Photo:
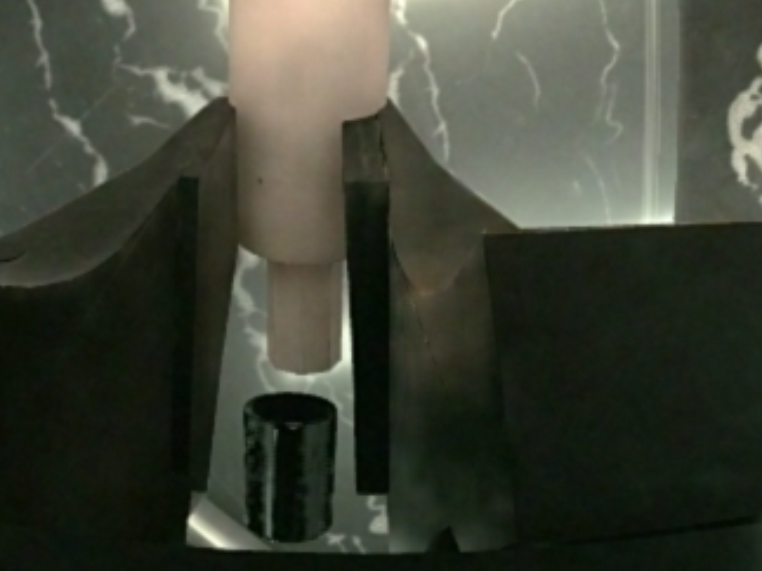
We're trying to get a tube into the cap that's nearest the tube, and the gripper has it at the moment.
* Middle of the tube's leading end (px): (304, 358)
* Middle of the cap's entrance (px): (290, 407)
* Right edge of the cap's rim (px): (330, 408)
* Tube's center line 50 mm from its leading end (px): (307, 82)
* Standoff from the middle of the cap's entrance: 10.6 mm
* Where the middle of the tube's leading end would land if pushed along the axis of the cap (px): (303, 412)
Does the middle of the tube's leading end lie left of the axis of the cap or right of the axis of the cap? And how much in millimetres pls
Right, 2.3 mm
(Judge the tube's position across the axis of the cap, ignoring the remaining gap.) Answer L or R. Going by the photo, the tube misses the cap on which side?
R
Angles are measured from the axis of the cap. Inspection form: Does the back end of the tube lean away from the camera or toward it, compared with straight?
The back end leans 9° toward the camera.
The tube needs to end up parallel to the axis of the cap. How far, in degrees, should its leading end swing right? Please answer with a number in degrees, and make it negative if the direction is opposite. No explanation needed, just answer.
-1
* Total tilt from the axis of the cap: 9°
